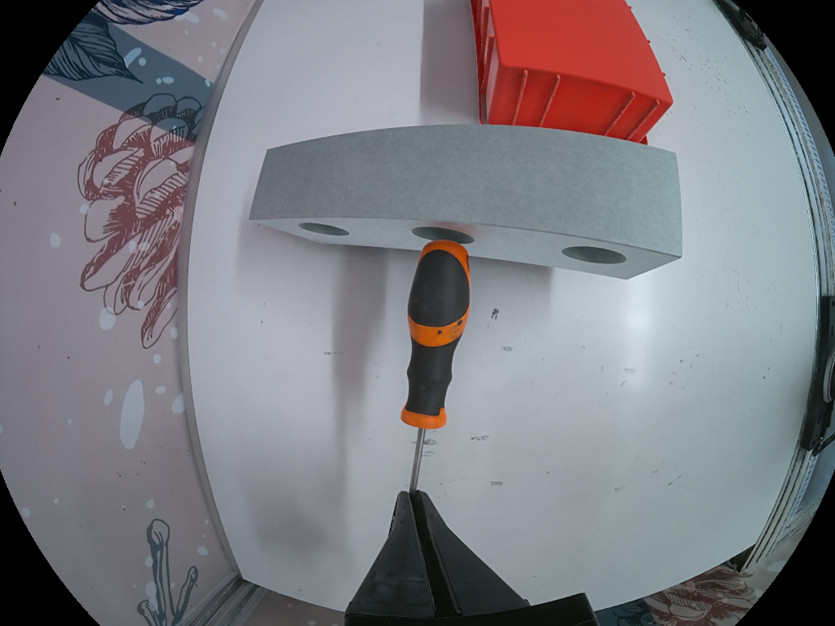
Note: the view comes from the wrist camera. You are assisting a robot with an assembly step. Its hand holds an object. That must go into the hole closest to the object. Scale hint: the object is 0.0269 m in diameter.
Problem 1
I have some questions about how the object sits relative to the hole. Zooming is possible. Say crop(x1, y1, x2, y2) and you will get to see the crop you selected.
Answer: crop(210, 200, 540, 530)
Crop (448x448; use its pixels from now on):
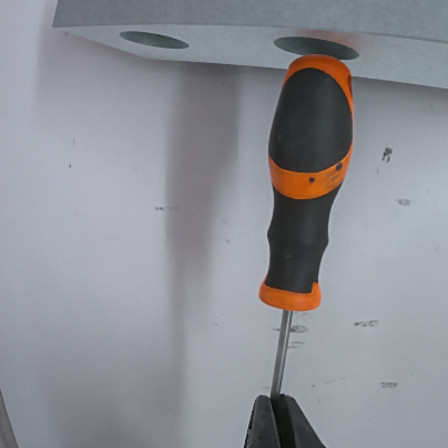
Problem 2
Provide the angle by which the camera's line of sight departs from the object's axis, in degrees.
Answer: 73°
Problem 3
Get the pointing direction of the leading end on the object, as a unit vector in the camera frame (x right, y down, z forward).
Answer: [0.14, -0.99, 0.05]
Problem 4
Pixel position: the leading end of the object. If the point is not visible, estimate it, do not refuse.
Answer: x=321, y=57
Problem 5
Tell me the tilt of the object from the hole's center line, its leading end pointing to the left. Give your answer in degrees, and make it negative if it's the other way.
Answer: +1
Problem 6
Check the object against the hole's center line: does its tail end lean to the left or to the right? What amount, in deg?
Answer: right, 1°
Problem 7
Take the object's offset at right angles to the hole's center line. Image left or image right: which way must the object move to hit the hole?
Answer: Image left
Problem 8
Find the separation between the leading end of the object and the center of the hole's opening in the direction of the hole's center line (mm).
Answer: 1.6 mm
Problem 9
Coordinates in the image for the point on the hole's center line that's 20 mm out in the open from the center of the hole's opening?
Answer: x=306, y=110
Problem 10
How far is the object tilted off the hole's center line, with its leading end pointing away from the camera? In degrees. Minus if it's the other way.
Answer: +5
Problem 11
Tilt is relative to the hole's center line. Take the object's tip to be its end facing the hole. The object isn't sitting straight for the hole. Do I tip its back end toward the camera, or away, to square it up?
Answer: Away
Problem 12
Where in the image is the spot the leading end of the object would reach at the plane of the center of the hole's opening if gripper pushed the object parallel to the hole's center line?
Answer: x=322, y=52
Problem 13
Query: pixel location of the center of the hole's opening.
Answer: x=316, y=49
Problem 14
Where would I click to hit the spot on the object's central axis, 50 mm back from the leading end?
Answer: x=301, y=211
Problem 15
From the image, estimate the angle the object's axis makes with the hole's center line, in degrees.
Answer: 5°
